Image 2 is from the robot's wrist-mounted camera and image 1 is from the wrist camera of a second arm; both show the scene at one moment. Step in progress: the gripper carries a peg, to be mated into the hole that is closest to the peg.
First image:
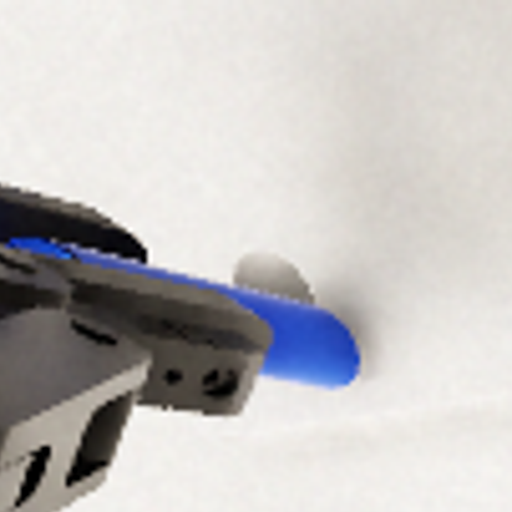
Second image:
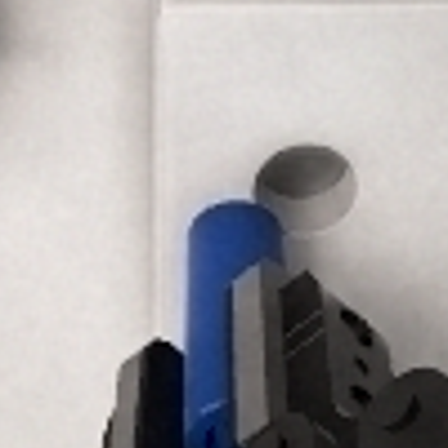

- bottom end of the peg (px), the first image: (318, 347)
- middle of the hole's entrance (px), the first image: (274, 295)
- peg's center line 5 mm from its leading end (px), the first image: (295, 342)
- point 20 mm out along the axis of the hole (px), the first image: (160, 273)
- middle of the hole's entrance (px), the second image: (305, 191)
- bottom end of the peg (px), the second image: (235, 238)
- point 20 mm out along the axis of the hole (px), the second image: (312, 251)
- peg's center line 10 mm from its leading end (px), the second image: (236, 274)
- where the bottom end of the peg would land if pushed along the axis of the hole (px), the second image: (234, 230)
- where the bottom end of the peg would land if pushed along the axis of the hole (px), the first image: (333, 350)
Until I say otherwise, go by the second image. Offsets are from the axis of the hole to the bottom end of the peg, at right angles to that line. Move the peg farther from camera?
No
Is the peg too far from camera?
Yes
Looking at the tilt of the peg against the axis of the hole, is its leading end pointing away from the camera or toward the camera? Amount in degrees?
7° toward
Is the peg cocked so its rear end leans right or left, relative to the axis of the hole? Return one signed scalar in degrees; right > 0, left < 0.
0
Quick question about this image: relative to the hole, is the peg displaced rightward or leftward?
It's displaced leftward.
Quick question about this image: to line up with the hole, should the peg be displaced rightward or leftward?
It should be displaced rightward.
